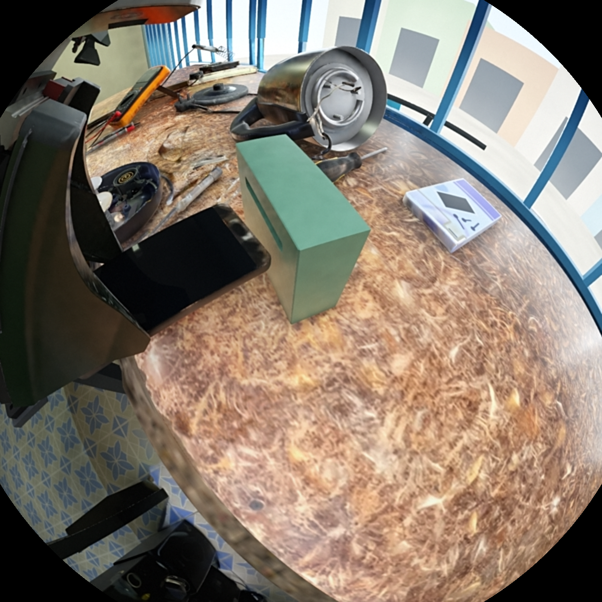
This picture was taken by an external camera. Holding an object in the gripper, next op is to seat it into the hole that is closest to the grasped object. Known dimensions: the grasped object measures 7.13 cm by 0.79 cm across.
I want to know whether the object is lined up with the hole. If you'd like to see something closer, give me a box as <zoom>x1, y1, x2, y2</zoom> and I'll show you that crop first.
<zoom>40, 90, 280, 330</zoom>
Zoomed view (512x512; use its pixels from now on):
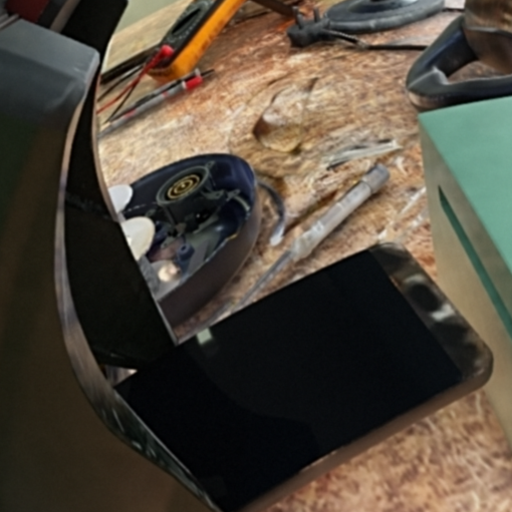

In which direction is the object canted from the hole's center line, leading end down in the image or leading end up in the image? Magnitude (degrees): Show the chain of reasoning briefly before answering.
Leading end at (444, 297)
50 mm back along its center line: (302, 367)
If it were straight, that would be at (297, 349)
The difference has a component of 17.5 px down in the image
At about 3.19 px/mm, that's 17.5 / 3.19 = 5.5 mm
Its back end leans asin(5.5 / 50) = 6° that way, so its leading end points up in the image
So: Up, 6°

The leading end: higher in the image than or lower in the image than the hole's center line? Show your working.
Leading end at (444, 297), hole at (472, 255)
Gap along the axis ≈ 10.5 mm
Pushed straight in, it lands at (474, 288)
Its miss has a component of 32.9 px down in the image
Scale that way ≈ 3.1 px/mm
Offset = 32.9 / 3.1 = 10.6 mm
So: Lower

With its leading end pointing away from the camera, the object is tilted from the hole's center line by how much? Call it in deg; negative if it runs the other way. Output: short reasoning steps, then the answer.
If it were straight, the object would be seen about 82° from end-on
It's seen about 72° from end-on
Its back end leans 82 - 72 = 10° towards the camera, so its leading end points away from the camera
So: 10

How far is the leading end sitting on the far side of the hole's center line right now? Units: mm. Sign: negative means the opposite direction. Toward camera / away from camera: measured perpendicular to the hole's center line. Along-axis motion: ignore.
10.6

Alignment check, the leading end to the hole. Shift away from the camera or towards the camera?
Towards
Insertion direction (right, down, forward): [0.90, -0.35, 0.25]
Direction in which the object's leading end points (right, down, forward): [0.80, -0.49, 0.36]
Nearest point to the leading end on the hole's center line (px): (439, 264)
